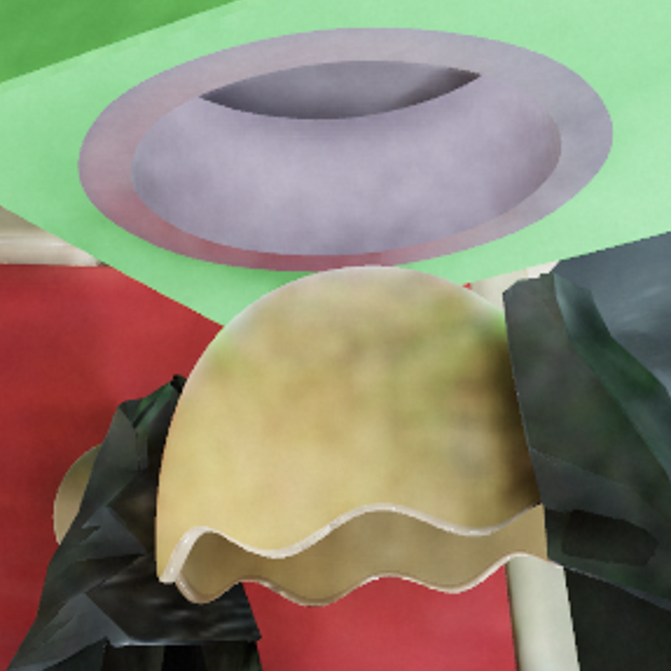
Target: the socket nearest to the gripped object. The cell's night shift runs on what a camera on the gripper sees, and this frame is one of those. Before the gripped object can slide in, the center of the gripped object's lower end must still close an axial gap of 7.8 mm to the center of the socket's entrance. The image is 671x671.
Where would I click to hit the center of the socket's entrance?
[347, 173]

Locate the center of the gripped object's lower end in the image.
[356, 281]

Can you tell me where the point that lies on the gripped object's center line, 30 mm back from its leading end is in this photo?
[380, 568]

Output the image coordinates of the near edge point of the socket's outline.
[338, 61]

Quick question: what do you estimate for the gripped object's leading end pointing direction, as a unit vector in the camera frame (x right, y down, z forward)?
[-0.08, -0.83, 0.55]

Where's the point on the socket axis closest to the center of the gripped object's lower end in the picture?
[353, 245]

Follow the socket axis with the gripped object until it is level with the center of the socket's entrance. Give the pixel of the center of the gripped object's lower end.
[350, 213]

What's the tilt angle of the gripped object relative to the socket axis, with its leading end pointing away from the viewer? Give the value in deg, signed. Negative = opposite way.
+0.5

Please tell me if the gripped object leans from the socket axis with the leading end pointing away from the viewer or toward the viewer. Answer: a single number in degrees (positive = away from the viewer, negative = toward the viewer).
+0.5

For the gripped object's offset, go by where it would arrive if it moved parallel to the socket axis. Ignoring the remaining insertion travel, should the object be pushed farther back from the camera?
No.

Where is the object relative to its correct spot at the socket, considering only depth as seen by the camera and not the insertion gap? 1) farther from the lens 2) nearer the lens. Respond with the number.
1

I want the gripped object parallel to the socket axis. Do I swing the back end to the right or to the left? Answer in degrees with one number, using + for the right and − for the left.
-0.2
